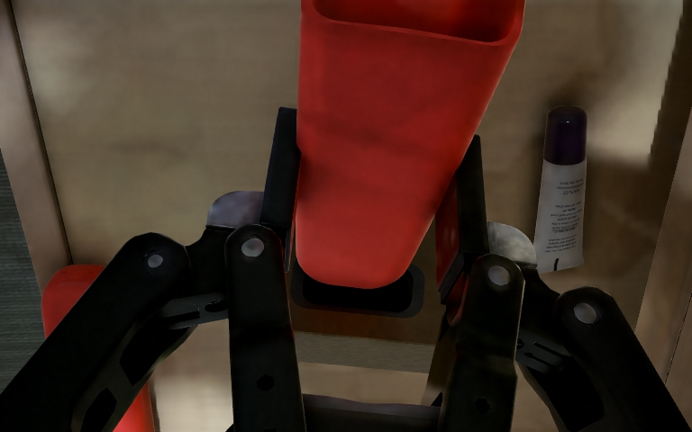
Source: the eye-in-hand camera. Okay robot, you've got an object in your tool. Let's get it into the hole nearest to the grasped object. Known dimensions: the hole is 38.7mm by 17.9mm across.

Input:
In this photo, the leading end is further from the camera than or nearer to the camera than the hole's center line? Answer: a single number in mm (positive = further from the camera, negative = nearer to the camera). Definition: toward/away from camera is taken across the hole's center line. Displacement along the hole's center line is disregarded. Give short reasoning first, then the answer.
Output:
Leading end at x=348, y=270, hole at x=358, y=285
Gap along the axis ≈ 4.7 mm
Pushed straight in, it lands at x=346, y=276
Its miss has a component of 5.1 px further from the camera
Scale that way ≈ 2.52 px/mm
Offset = 5.1 / 2.52 = 2.0 mm
So: 2.0

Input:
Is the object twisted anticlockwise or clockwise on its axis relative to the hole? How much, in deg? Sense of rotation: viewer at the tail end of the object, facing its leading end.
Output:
Clockwise, 1 degree

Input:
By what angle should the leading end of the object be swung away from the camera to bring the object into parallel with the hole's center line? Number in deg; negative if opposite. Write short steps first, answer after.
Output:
If it were straight, the object would be seen about 30° from end-on
It's seen about 30° from end-on
Its tail end leans 30 - 30 = 0°
So: 0

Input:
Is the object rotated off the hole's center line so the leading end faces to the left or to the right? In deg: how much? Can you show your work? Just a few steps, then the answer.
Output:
Leading end at x=348, y=270
50 mm back along its center line: x=369, y=181
If it were straight, that would be at x=369, y=181
The difference has a component of 0.6 px to the right
At about 3.66 px/mm, that's 0.6 / 3.66 = 0.2 mm
Its tail end leans asin(0.2 / 50) = 0° that way
So: 0 degrees

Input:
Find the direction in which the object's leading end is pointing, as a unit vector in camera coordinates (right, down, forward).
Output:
[-0.11, 0.56, 0.82]

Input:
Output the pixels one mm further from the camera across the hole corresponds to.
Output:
2.5
